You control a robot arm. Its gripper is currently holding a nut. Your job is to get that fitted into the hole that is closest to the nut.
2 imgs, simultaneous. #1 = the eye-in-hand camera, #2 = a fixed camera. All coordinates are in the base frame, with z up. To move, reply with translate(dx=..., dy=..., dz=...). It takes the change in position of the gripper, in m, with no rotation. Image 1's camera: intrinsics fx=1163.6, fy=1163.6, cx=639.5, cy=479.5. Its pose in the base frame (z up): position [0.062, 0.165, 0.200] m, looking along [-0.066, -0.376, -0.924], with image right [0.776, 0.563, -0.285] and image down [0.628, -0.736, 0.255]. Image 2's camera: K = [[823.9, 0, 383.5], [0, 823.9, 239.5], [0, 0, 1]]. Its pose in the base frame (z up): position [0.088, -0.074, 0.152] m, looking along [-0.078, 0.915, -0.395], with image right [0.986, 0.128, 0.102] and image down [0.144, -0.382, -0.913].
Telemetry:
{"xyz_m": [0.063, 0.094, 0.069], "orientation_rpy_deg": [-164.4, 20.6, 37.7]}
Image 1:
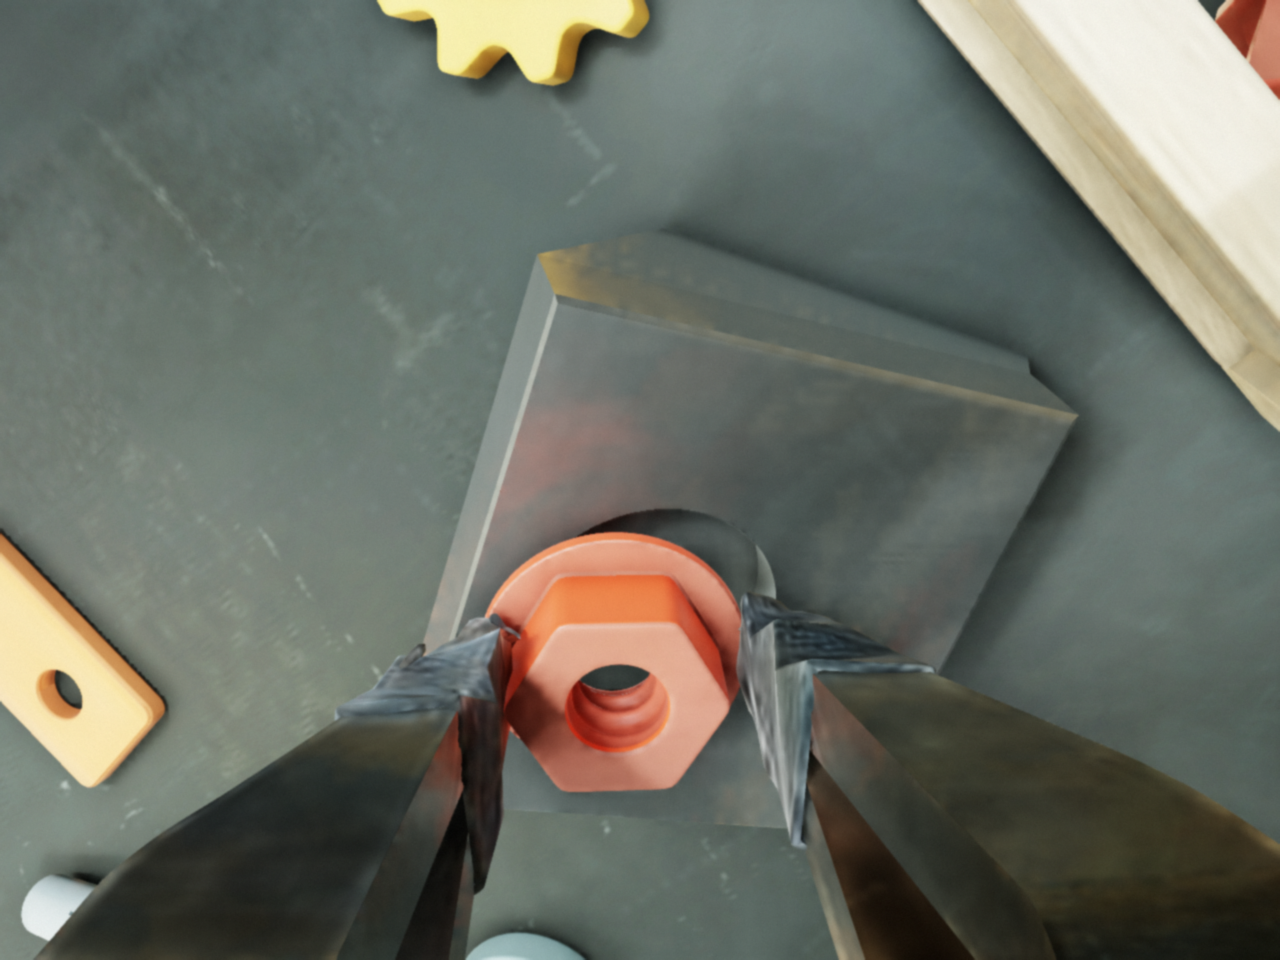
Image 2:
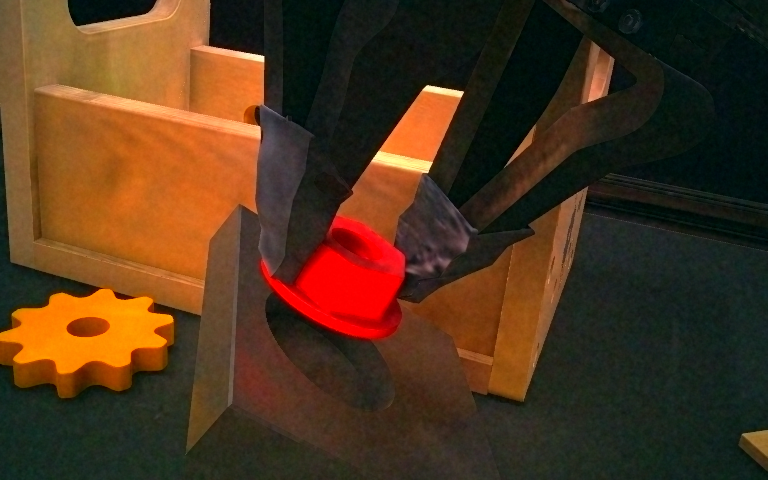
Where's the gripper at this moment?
[0.063, 0.094, 0.069]
